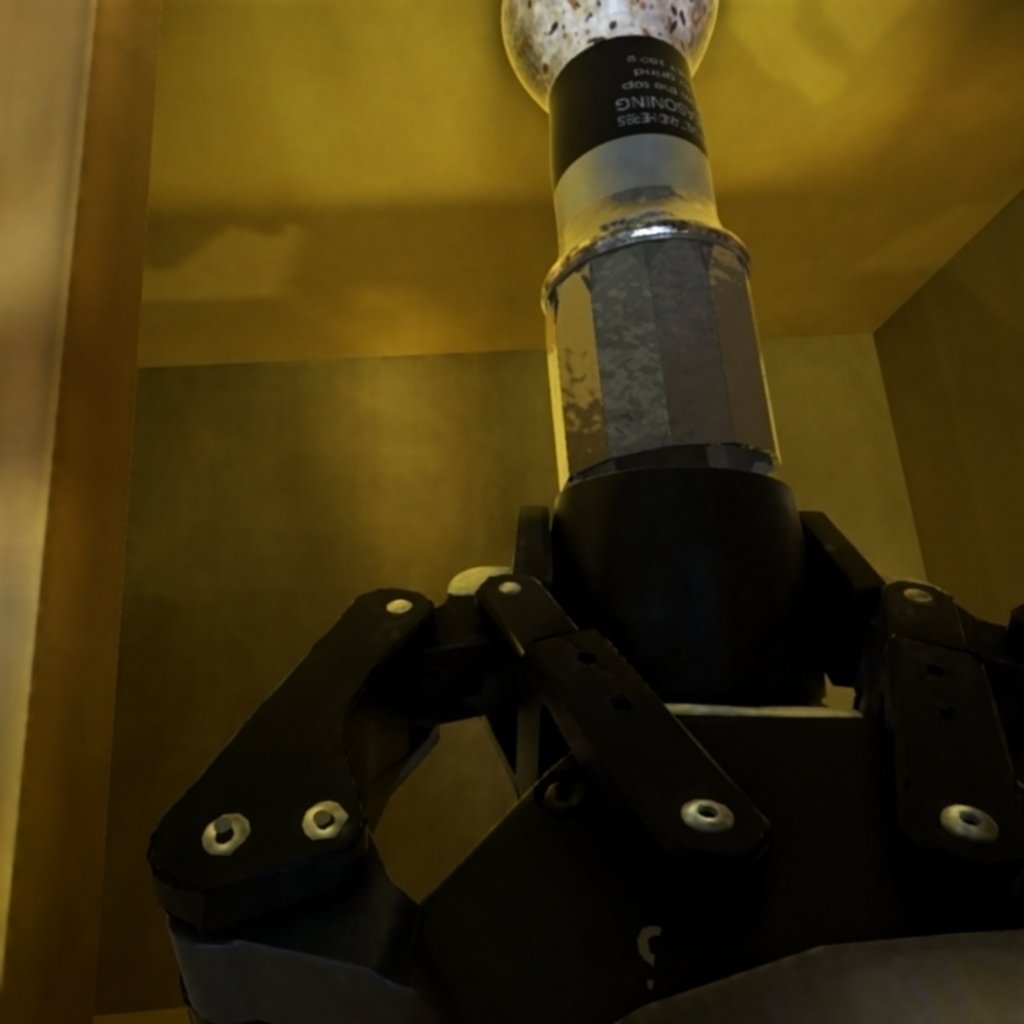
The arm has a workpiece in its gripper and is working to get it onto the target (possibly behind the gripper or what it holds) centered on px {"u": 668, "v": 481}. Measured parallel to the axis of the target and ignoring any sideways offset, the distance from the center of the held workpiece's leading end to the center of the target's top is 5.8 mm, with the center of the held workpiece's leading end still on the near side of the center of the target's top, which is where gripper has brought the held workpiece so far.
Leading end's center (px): (670, 498)
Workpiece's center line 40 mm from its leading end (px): (676, 683)
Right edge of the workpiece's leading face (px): (793, 493)
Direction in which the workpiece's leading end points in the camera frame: [0.02, -0.97, 0.23]
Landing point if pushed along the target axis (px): (667, 473)
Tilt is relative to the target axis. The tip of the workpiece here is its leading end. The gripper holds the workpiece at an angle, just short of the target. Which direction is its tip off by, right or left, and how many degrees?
Right, 5.6 degrees
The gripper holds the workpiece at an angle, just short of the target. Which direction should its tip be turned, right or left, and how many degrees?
Left, 5.6 degrees
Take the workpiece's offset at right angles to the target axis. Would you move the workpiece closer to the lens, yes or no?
No
